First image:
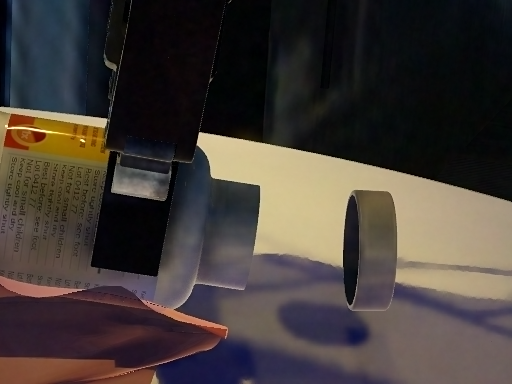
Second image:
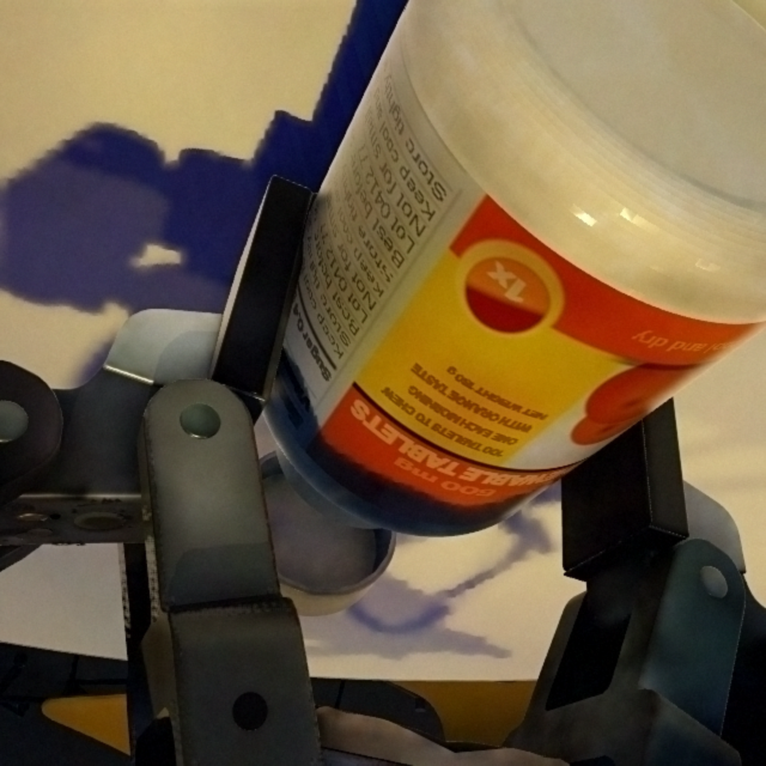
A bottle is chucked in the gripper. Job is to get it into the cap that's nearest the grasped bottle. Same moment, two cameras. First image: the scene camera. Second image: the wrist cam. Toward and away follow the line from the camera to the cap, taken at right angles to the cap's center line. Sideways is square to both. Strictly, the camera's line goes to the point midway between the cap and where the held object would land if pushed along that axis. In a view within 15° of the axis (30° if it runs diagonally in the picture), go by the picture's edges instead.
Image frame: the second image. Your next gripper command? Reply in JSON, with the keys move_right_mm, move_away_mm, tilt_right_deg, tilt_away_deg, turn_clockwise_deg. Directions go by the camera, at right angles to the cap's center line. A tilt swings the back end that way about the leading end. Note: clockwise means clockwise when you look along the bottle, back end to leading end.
{"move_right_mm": 0.5, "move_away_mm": 4.5, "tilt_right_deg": -5, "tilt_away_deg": 6, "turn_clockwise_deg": 0}
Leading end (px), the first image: [251, 237]
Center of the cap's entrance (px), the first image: [351, 250]
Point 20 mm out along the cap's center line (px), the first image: [291, 248]
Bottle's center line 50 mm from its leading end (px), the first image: [99, 214]
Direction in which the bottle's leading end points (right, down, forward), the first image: [0.98, 0.15, 0.08]
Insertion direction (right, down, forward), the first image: [1.00, 0.03, 0.09]
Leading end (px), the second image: [358, 446]
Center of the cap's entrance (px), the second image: [318, 515]
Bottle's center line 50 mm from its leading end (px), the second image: [482, 295]
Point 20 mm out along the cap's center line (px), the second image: [347, 469]
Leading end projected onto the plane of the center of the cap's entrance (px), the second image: [308, 527]
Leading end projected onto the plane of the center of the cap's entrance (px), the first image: [352, 240]
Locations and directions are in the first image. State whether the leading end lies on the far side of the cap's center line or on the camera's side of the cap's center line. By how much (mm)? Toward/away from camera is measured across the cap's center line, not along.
Camera's side, 3.1 mm
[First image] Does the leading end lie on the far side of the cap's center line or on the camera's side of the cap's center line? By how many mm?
Camera's side, 3.1 mm
